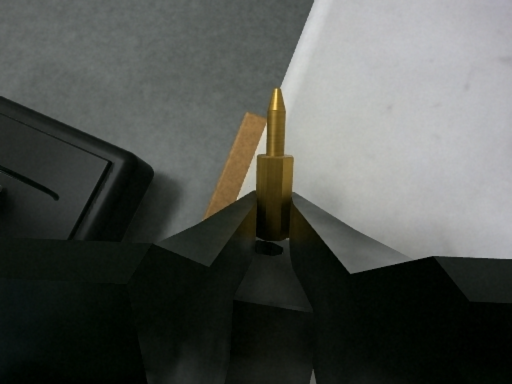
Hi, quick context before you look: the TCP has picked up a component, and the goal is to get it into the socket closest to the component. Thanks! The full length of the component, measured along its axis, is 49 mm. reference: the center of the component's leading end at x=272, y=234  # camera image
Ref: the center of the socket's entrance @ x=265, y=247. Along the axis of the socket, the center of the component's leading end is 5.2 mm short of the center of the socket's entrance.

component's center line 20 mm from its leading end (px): x=274, y=179
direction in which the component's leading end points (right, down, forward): [-0.02, 0.97, 0.23]
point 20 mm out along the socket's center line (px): x=274, y=193
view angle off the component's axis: 69°
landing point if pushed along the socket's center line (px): x=270, y=248
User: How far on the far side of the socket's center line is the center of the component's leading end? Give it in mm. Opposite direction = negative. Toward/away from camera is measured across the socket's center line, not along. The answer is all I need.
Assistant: 0
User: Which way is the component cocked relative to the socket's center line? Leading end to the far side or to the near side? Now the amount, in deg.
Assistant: 3° to the far side
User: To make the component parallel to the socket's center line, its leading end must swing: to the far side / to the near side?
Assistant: near side
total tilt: 8°
